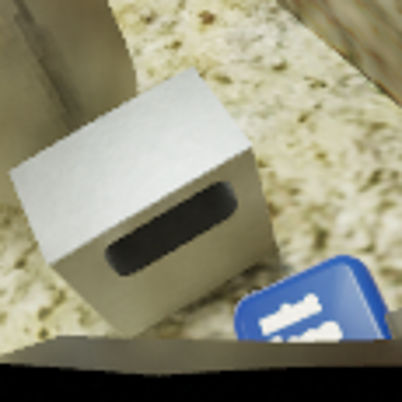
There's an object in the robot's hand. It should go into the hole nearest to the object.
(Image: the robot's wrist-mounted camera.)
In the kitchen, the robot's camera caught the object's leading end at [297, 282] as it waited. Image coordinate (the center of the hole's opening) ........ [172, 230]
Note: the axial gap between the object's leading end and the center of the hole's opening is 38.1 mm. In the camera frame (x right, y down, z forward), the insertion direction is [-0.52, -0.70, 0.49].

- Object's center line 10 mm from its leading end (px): [309, 316]
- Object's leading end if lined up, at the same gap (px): [237, 335]
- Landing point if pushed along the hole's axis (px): [224, 177]
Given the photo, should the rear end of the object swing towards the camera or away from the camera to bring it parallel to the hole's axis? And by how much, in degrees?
3° away
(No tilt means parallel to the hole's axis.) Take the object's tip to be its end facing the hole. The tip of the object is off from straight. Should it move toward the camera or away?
toward
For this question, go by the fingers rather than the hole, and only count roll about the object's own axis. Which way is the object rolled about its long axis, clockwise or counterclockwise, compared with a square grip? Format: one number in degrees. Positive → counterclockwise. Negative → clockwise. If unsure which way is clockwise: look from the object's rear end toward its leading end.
2
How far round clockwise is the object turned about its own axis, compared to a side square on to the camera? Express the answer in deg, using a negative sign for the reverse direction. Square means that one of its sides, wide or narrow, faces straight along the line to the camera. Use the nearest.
-10
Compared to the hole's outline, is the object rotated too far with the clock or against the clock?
against
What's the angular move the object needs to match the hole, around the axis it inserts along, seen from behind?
13 degrees clockwise
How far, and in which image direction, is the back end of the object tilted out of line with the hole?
14° to the left
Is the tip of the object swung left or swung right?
It's swung right.
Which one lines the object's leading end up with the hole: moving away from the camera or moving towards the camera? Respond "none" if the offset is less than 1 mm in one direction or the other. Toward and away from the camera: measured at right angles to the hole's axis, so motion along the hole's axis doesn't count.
Away
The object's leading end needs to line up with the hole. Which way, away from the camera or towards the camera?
Away
